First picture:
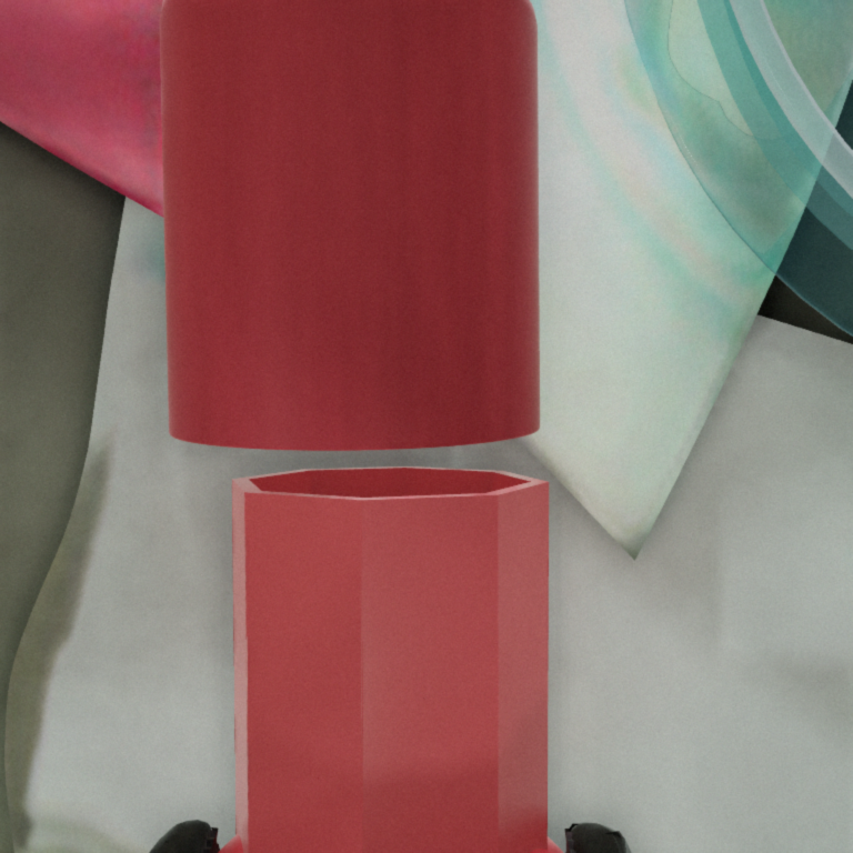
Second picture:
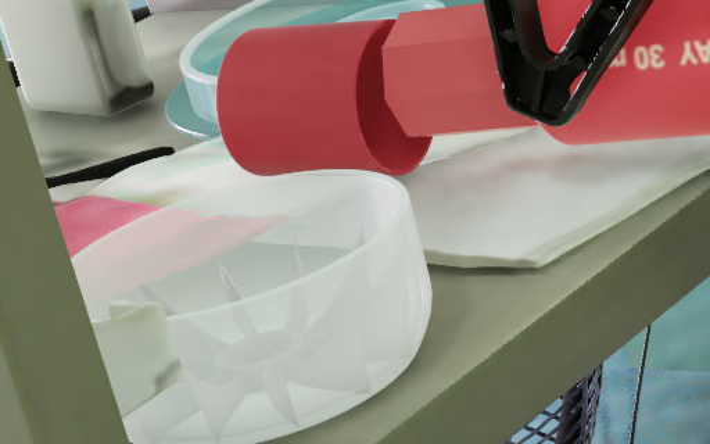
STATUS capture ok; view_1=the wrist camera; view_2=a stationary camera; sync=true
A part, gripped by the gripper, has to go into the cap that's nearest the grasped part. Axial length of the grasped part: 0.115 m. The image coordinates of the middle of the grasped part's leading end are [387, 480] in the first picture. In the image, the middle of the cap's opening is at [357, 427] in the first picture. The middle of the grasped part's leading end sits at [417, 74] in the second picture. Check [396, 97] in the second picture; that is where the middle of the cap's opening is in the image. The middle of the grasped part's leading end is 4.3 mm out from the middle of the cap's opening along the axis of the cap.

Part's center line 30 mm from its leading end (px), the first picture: [388, 809]
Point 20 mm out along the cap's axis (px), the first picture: [360, 636]
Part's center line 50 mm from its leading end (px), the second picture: [621, 54]
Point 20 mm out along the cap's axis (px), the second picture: [476, 94]
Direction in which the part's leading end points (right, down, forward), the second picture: [-0.82, 0.05, 0.57]
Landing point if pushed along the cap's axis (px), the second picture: [400, 75]
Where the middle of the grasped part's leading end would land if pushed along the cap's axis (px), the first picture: [387, 432]
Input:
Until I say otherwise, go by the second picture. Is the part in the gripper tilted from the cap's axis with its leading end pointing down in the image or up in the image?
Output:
Down
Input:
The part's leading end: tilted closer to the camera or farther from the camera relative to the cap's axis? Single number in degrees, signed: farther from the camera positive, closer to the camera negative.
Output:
1
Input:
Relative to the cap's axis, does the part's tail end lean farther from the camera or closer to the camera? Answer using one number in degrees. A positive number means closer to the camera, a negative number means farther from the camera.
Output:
1
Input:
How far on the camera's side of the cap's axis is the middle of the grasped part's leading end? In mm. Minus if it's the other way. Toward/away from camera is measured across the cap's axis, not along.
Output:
-1.8
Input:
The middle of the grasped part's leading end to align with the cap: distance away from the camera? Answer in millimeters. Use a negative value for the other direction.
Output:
-1.8
